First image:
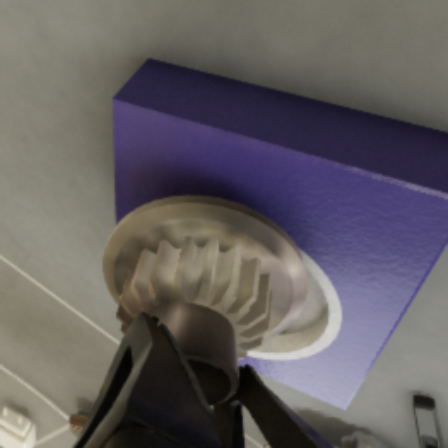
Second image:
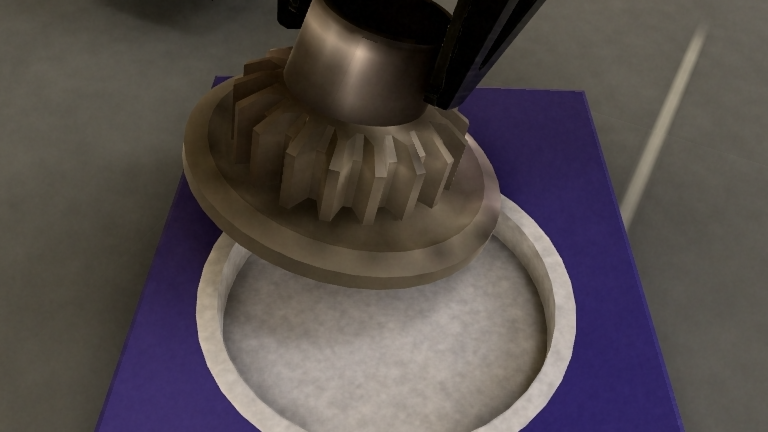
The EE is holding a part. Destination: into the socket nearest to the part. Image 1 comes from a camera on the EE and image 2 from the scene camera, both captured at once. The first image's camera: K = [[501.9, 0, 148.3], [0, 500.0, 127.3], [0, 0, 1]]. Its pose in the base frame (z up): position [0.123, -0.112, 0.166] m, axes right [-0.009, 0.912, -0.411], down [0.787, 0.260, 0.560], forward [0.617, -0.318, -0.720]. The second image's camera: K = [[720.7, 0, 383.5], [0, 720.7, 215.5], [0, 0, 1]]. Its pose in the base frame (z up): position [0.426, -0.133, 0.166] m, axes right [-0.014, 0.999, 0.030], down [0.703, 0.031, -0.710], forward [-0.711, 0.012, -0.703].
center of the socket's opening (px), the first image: (233, 292)
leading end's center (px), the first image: (202, 271)
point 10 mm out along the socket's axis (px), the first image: (226, 311)
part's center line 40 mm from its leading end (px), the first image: (189, 365)
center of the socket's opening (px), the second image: (387, 285)
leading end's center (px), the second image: (343, 173)
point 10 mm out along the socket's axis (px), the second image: (388, 257)
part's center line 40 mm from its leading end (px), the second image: (385, 29)
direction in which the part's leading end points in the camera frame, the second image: [-0.26, 0.74, 0.62]
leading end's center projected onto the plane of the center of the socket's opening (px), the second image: (344, 211)
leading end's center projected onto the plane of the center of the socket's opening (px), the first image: (213, 247)
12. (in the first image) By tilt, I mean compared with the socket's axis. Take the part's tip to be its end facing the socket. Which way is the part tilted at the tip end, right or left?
Left
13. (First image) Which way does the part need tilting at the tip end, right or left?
Right
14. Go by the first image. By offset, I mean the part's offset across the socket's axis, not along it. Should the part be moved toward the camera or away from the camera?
away from the camera
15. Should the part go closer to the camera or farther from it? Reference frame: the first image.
Farther
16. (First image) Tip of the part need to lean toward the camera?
Yes
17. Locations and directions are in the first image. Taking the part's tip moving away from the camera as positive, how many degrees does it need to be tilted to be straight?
-6°
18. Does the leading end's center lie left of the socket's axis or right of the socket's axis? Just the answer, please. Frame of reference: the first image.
left
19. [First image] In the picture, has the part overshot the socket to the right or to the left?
It has overshot to the left.
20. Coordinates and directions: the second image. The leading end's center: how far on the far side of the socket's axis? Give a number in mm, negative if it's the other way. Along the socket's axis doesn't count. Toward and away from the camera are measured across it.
25.2
